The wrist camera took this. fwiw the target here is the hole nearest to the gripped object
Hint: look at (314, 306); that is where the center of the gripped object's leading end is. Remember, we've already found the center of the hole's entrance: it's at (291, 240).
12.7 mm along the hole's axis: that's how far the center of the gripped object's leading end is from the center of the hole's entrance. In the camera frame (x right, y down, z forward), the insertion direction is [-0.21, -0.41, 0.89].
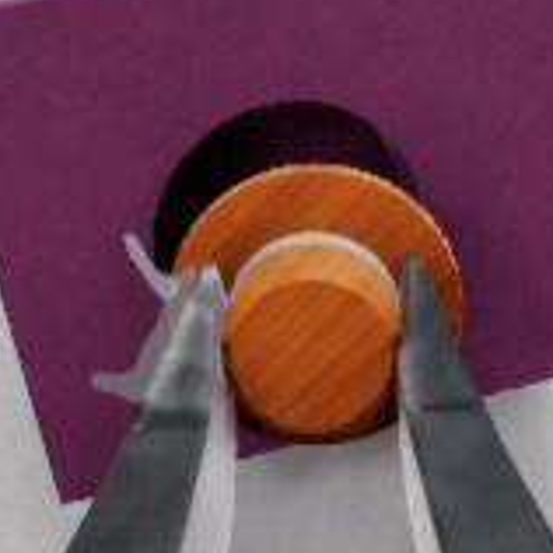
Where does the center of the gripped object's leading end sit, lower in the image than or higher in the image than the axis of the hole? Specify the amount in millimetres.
lower, 4 mm
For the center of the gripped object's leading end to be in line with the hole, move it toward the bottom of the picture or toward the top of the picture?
up
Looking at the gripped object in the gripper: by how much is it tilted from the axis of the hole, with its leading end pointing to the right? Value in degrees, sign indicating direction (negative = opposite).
15.7
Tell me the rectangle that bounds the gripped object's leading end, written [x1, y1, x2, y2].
[170, 163, 460, 435]
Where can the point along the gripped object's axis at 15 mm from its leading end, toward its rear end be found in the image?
(311, 353)
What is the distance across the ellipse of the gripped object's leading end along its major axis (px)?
290 px
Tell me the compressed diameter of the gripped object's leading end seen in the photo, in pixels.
271 px
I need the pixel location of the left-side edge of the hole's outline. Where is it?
(152, 250)
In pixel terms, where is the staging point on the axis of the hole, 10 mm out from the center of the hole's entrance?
(310, 265)
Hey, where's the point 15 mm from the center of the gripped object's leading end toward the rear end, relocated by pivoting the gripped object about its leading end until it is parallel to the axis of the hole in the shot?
(347, 354)
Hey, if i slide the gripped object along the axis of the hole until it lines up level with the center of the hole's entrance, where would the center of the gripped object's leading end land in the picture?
(290, 272)
